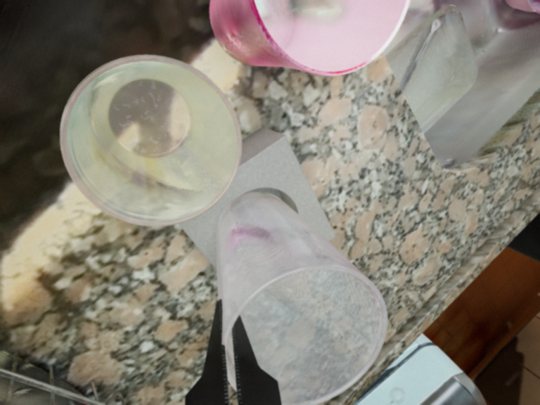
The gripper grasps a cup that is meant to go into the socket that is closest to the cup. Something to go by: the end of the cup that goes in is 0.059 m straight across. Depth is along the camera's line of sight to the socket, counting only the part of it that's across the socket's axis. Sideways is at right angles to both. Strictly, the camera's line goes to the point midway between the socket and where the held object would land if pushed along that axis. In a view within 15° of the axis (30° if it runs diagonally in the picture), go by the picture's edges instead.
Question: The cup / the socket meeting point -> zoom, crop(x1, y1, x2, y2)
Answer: crop(180, 80, 460, 360)
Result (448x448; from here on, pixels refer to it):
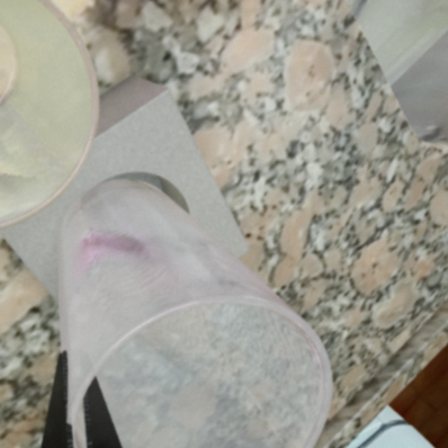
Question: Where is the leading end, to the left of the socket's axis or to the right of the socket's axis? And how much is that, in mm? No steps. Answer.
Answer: Left, 3.8 mm
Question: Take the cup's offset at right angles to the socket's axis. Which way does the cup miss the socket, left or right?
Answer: left
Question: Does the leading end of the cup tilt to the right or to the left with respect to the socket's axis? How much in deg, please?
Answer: Right, 5°
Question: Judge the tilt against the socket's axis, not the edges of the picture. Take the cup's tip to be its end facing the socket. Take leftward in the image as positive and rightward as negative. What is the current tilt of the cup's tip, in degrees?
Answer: -5°
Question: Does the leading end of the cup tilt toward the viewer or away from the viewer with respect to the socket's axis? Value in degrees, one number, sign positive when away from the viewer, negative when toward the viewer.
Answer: 7
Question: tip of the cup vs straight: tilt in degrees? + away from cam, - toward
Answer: +7°
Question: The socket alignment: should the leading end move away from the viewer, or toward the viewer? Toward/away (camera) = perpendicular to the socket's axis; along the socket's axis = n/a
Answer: Away
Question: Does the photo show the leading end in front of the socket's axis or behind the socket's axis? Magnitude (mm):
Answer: In front, 5.9 mm
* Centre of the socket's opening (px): (130, 235)
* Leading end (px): (120, 237)
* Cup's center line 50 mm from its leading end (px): (146, 292)
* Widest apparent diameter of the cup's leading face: 123 px
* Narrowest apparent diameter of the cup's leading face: 111 px
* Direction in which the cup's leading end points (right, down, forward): [-0.23, -0.31, 0.92]
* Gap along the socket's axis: 5.3 mm
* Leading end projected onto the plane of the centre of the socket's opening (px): (116, 232)
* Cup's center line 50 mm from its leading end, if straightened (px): (165, 294)
